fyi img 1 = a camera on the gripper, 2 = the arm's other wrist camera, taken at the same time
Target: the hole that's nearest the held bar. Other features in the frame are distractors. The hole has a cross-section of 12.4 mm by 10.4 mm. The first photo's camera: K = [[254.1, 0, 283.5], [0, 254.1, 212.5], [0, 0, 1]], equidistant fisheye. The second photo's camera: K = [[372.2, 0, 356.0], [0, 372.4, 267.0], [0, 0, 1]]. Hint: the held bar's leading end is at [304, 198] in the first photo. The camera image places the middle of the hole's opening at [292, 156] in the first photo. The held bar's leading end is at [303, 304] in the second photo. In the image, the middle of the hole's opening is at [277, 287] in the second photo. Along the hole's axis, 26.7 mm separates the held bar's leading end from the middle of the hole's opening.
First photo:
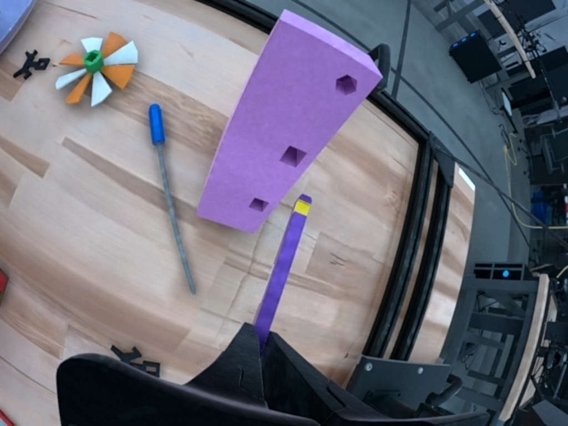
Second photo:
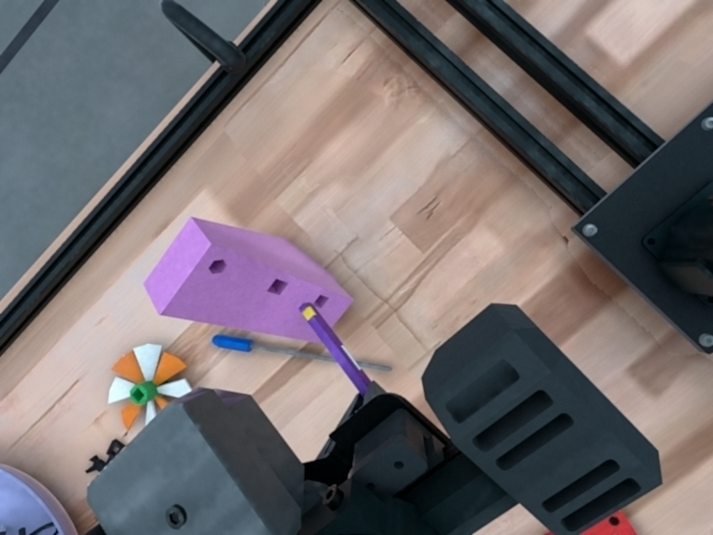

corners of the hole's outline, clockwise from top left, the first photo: [289, 145], [307, 153], [295, 167], [278, 160]
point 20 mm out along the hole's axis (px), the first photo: [291, 185]
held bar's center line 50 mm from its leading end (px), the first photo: [268, 304]
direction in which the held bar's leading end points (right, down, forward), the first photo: [0.31, -0.85, 0.43]
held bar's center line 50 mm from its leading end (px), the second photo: [355, 372]
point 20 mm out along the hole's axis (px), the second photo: [294, 306]
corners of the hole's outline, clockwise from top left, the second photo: [276, 278], [288, 283], [279, 295], [266, 291]
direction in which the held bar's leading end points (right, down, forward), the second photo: [-0.61, -0.73, 0.31]
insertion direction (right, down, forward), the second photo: [-0.61, -0.56, 0.55]
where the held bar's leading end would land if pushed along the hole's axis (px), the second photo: [281, 278]
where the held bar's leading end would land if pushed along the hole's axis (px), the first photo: [305, 158]
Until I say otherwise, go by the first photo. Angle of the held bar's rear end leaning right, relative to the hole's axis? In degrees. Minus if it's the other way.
-15
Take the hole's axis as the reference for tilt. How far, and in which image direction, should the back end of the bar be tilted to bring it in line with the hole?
15° to the right
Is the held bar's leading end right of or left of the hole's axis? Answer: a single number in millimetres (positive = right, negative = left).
6.4
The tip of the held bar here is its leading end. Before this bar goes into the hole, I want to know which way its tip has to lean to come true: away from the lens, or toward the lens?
Away from the lens
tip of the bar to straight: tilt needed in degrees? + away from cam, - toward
+9°
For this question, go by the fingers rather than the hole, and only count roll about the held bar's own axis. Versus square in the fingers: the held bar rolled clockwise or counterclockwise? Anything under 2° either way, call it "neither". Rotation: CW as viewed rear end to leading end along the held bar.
counterclockwise
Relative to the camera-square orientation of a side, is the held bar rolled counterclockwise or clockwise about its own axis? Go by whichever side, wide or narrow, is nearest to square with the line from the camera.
clockwise
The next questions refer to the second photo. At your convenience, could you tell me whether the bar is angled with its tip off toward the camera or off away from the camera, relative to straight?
Toward
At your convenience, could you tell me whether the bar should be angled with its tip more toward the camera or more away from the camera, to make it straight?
Away
